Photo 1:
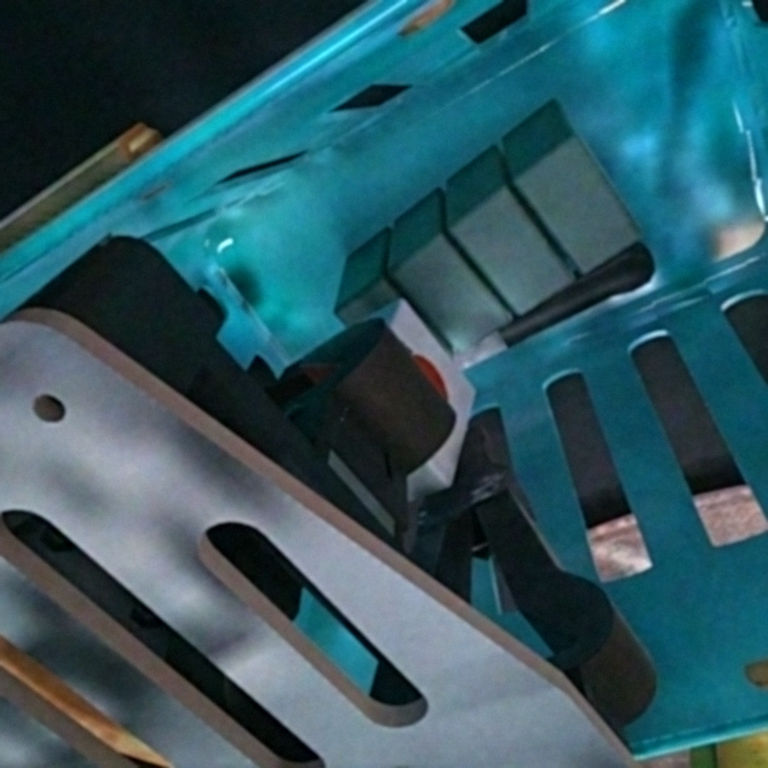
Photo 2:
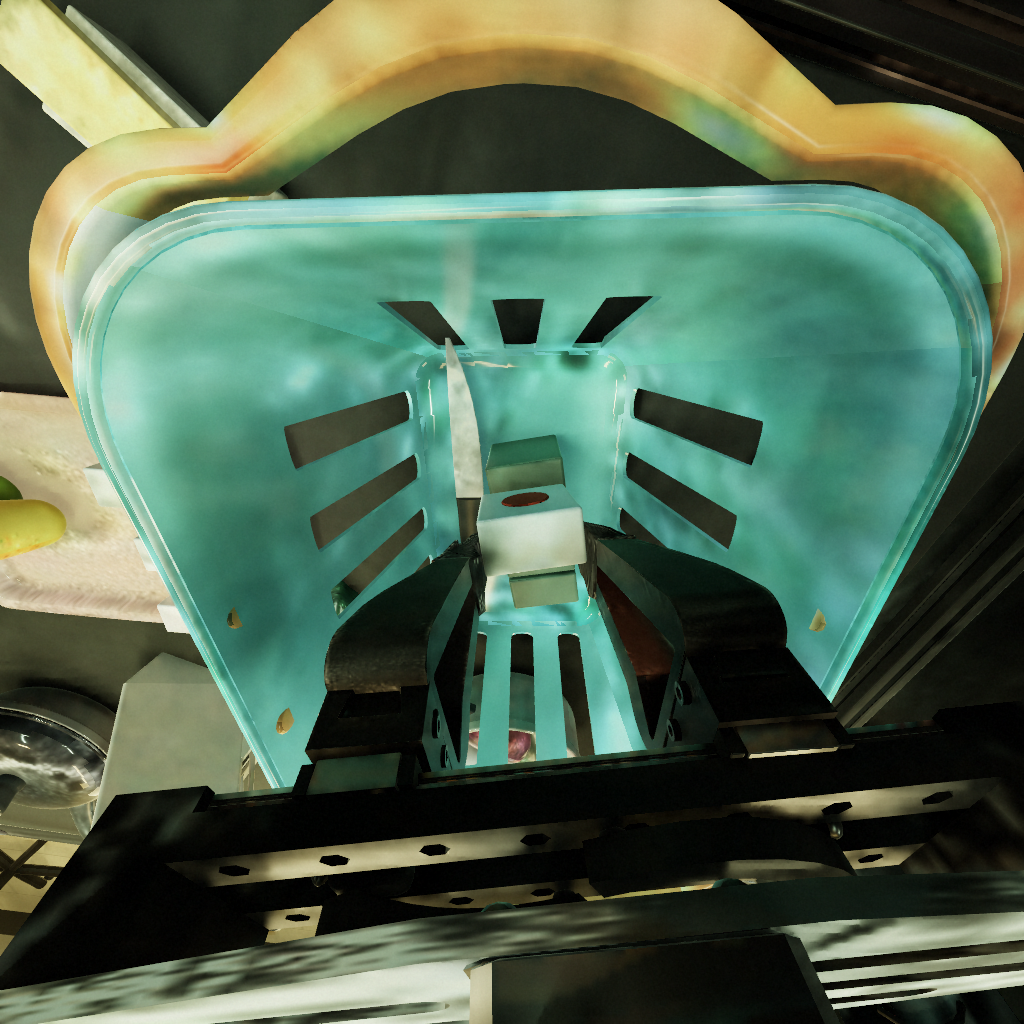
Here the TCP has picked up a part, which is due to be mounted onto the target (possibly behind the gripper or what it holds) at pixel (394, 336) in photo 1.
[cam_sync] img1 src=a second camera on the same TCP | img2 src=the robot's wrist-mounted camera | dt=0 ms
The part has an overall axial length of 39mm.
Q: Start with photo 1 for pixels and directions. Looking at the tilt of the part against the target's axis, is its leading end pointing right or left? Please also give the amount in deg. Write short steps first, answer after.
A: Leading end at [412, 359]
10 mm back along its center line: [404, 380]
If it were straight, that would be at [411, 379]
The difference has a component of 7.1 px left
At about 3.71 px/mm, that's 7.1 / 3.71 = 1.9 mm
Its back end leans asin(1.9 / 10) = 11° that way, so its leading end points right
=> 11° right
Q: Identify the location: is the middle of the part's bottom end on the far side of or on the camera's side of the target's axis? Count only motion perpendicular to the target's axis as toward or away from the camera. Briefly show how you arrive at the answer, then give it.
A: Photo 1: leading end at [412, 359], target at [394, 336]
Photo 2: leading end at [525, 511], target at [526, 482]
Let g be the gap along the axis, d the offset away from photo 1's camera, and s the offset to the right in photo 1
s ≈ 5.8 mm
In photo 1 it looks 5.8 mm out along the axis: 0.52 g + 0.86 d - 0.02 s = 5.8
In photo 2 it looks 12.3 mm out along the axis: 0.38 g - 0.53 d + 0.76 s = 12.3
Solving: g = 16.5 mm, d = -3.1 mm
=> Camera's side
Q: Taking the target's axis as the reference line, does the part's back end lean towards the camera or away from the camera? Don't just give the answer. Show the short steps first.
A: If it were straight, the part would be seen about 33° from end-on
It's seen about 37° from end-on
Its back end leans 37 - 33 = 4° away from the camera, so its leading end points towards the camera
=> Away
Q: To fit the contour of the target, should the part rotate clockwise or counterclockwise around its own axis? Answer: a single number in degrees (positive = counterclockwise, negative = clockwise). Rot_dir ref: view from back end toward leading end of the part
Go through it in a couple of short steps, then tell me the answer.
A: Across its leading end, its midline runs from [374, 312] to [448, 403]
Matched to the target, that would run from [372, 313] to [450, 402]
So it's rolled about 2° clockwise
=> 2
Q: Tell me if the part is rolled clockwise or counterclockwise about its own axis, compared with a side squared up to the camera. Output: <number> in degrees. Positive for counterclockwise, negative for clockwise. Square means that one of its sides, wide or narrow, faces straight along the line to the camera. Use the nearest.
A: -35
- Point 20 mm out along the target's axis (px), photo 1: [390, 373]
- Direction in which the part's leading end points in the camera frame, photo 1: [0.25, -0.59, 0.77]
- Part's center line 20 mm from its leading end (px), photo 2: [528, 525]
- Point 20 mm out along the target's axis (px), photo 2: [526, 501]
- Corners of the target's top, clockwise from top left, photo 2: [484, 468], [562, 456], [567, 496], [492, 507]
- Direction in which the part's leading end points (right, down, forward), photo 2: [-0.03, -0.27, 0.96]
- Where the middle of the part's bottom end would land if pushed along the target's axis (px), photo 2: [524, 495]
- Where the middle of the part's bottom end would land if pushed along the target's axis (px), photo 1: [414, 329]
